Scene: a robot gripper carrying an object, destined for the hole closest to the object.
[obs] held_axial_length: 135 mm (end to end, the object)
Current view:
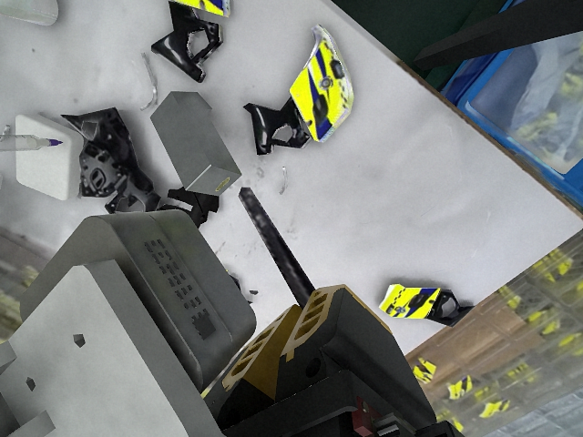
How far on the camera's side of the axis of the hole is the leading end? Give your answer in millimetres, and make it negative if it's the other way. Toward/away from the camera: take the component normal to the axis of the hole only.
+2

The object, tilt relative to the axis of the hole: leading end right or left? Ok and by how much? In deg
2° left

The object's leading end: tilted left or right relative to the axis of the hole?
Left

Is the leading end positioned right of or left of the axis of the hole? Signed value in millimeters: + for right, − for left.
+10

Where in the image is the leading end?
(241, 187)

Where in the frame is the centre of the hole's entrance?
(222, 184)

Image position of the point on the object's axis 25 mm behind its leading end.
(259, 217)

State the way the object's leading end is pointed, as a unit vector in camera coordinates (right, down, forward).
[-0.52, -0.81, 0.28]

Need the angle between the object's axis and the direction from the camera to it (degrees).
63

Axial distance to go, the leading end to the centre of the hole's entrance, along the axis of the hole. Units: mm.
10 mm

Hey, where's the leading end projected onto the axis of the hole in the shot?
(228, 195)

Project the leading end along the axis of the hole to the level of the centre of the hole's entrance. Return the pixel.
(234, 176)
